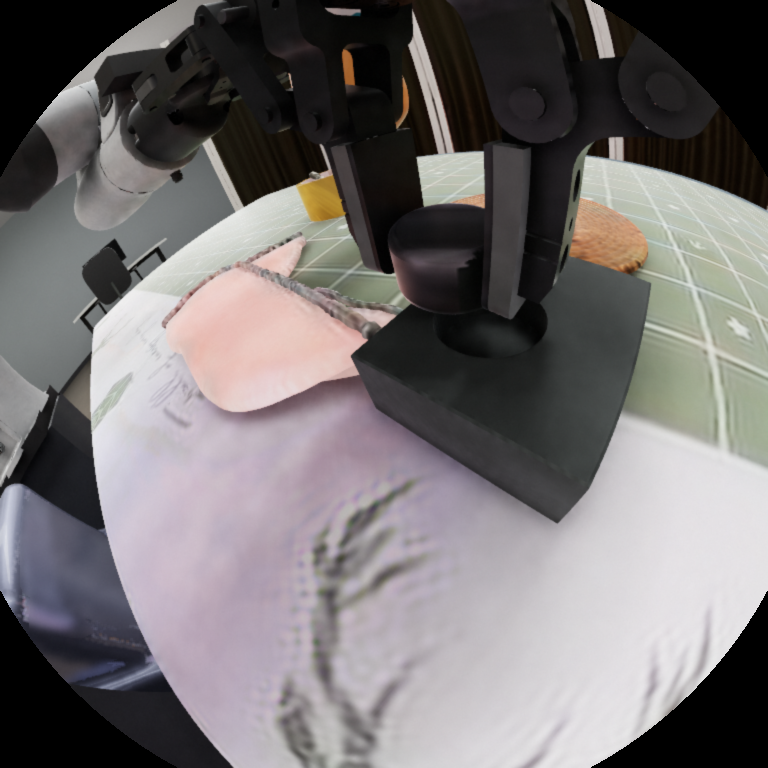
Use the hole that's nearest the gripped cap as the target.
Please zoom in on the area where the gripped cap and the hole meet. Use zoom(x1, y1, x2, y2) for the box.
zoom(350, 200, 600, 450)
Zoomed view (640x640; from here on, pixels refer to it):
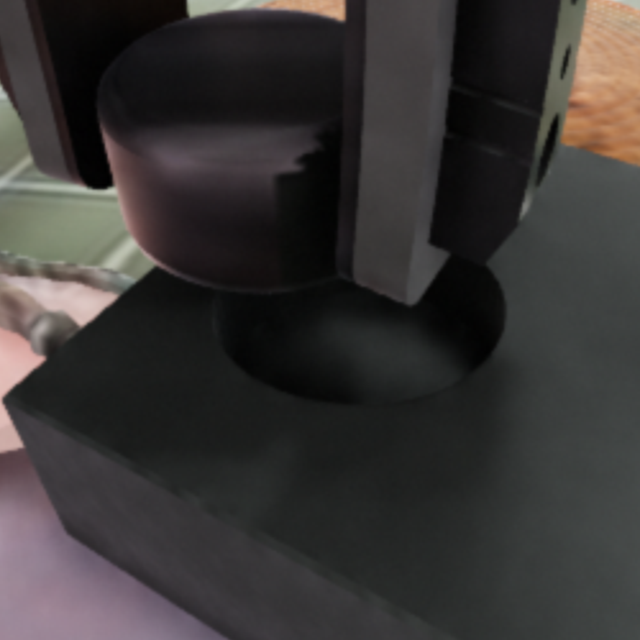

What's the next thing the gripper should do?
Swing the gripped cap's rear end 5° left and 8° to the far side, pivoting on its bottom. Move the gripped cap 9.1 mm right and 8.2 mm to the near side. Then push it straight in.
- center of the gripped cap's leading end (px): (262, 206)
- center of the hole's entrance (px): (358, 298)
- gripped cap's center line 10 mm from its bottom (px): (256, 128)
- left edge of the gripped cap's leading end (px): (127, 213)
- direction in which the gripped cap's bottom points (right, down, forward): [0.21, 0.54, 0.82]
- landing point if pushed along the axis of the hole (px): (271, 261)
